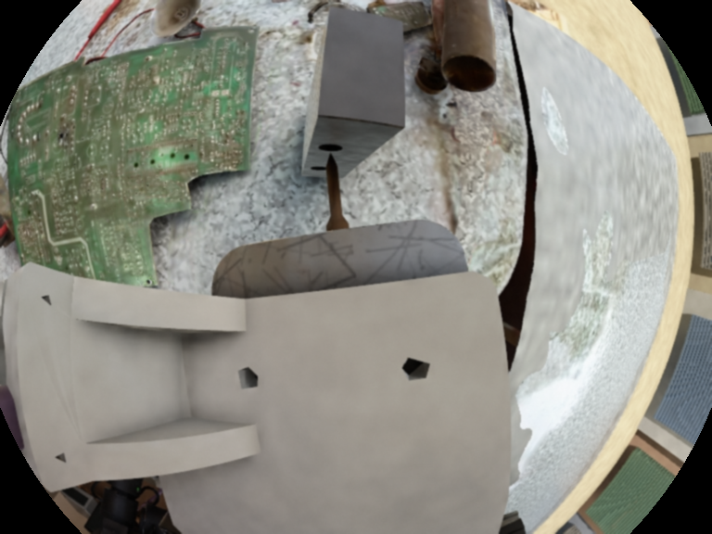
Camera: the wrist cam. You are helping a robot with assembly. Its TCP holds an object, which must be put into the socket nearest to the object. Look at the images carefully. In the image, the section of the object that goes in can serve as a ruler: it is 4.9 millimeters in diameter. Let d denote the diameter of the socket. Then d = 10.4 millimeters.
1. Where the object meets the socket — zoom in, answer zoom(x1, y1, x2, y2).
zoom(280, 120, 380, 220)
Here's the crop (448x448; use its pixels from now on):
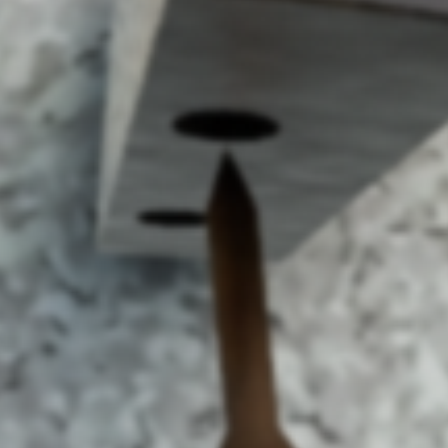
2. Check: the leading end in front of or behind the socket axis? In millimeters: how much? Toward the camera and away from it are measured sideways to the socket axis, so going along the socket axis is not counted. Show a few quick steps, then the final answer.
Leading end at x=225, y=142, socket at x=226, y=126
Gap along the axis ≈ 1.7 mm
Pushed straight in, it lands at x=226, y=125
Its miss has a component of 0.6 px toward the viewer
Scale that way ≈ 3.02 px/mm
Offset = 0.6 / 3.02 = 0.2 mm
Answer: In front, 0.2 mm
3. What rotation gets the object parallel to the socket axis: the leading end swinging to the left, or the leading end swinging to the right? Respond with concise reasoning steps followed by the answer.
Leading end at x=225, y=142
20 mm back along its center line: x=244, y=344
If it were straight, that would be at x=214, y=346
The difference has a component of 29.7 px to the right
At about 10.71 px/mm, that's 29.7 / 10.71 = 2.8 mm
Its back end leans asin(2.8 / 20) = 8° that way, so its leading end points to the left
Answer: Right
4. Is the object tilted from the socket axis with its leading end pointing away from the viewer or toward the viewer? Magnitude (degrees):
Away, 1 degree
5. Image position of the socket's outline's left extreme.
x=170, y=124
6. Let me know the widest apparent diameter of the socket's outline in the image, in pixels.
111 px
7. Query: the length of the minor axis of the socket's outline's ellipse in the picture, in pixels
32 px
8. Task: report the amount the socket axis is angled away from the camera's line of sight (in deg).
73 degrees
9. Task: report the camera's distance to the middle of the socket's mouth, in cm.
11.6 cm
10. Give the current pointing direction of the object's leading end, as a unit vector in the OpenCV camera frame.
[-0.10, -0.98, -0.14]
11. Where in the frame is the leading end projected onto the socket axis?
x=225, y=142
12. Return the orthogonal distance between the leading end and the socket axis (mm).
0.2 mm
